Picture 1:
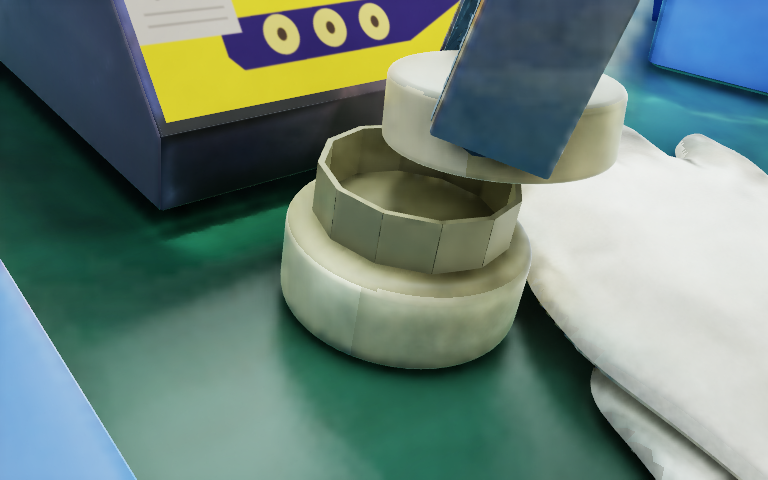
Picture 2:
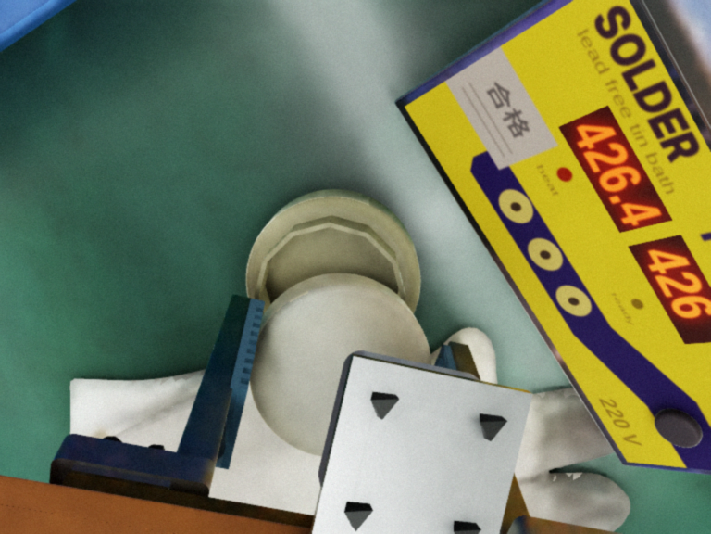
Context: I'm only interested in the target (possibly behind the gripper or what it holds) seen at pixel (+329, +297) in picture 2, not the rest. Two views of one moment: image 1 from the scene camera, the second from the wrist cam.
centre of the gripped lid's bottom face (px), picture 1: [497, 143]
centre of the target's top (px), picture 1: [421, 168]
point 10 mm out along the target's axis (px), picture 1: [429, 127]
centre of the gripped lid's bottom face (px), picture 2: [337, 356]
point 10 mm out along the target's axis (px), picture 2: [327, 307]
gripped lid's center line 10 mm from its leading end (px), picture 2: [340, 367]
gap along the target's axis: 6.1 mm
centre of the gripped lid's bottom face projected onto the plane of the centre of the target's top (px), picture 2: [339, 349]
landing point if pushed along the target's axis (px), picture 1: [491, 167]
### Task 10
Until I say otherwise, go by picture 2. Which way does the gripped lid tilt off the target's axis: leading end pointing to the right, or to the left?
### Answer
left
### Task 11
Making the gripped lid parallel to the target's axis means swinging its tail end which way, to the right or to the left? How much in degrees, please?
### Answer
left, 7°
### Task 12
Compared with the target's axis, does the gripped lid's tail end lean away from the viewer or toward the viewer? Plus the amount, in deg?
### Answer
toward, 5°
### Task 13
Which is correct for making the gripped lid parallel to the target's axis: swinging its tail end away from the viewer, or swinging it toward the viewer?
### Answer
away
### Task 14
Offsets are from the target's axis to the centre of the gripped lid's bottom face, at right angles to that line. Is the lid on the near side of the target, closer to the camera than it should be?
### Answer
No
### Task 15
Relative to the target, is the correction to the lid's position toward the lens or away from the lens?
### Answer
Toward the lens
